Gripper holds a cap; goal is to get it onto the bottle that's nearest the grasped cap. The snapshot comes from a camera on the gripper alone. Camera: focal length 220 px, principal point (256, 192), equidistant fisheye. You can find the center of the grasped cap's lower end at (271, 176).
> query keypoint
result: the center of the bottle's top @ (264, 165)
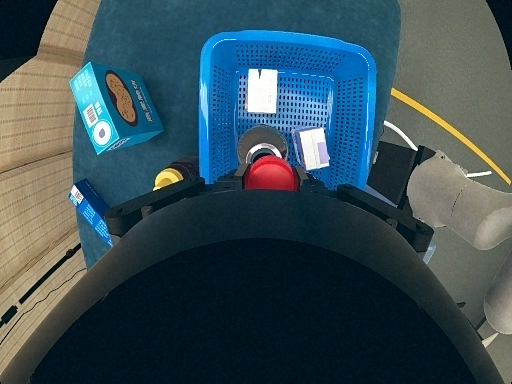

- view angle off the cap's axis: 16°
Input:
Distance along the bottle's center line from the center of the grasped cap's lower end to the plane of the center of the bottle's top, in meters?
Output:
Can't tell exactly from nearly end-on: probably 0.0270 to 0.0460 m. A look from the side would help.
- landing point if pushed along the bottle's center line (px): (269, 167)
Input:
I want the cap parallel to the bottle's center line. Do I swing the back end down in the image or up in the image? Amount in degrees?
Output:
up, 1°
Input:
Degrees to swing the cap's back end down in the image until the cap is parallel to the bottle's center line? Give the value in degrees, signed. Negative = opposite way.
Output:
-1
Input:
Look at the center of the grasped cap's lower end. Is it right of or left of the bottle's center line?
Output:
right
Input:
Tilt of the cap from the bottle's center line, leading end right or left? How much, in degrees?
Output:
right, 3°
